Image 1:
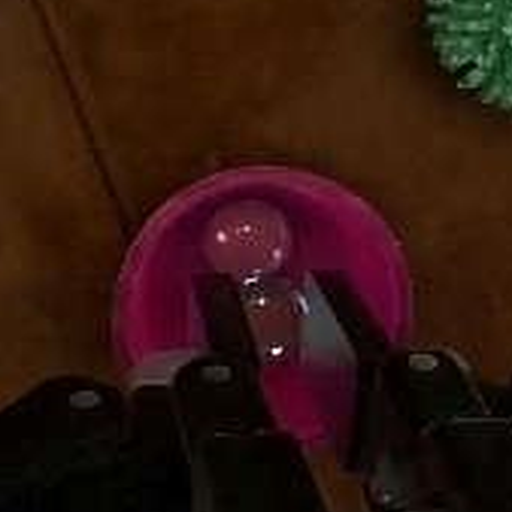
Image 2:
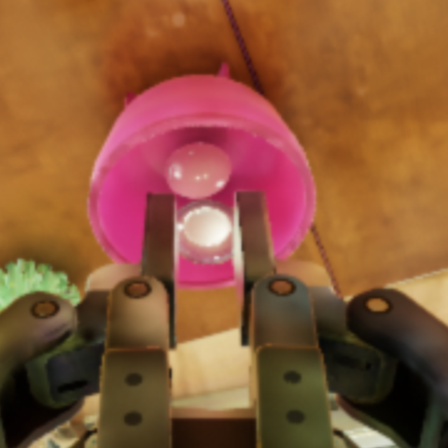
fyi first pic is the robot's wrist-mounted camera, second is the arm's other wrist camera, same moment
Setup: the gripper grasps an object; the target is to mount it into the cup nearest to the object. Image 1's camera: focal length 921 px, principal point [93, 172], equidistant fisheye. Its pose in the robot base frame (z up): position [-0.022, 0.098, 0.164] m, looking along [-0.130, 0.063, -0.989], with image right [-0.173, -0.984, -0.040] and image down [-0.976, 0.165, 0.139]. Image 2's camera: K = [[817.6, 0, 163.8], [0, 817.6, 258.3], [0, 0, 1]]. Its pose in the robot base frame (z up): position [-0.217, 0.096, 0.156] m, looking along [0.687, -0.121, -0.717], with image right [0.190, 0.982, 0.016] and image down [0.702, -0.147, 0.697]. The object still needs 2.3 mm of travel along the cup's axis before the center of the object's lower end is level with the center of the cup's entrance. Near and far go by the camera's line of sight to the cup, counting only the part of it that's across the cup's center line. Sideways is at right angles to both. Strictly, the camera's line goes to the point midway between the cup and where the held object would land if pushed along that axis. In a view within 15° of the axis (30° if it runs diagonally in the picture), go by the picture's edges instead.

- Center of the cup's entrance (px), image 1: [266, 322]
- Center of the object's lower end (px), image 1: [262, 311]
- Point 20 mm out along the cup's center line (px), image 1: [282, 357]
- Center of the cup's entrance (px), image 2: [202, 213]
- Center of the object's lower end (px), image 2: [207, 227]
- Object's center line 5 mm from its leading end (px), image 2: [207, 237]
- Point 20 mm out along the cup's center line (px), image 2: [206, 267]
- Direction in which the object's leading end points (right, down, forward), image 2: [0.03, -0.53, 0.84]
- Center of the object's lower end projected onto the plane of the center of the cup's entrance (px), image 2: [206, 221]
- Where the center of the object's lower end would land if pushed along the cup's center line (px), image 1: [260, 308]

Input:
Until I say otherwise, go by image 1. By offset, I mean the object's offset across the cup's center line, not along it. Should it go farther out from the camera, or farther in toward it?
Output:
Farther out from the camera, 3 mm.

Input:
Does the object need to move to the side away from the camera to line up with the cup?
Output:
Yes

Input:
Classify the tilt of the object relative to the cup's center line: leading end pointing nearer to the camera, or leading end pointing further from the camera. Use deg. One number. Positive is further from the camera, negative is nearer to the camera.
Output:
-12

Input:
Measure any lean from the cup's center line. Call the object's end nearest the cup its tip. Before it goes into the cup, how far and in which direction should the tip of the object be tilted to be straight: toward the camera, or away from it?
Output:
12° away from the camera

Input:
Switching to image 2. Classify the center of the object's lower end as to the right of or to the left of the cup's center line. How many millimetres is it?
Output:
Right, 1 mm
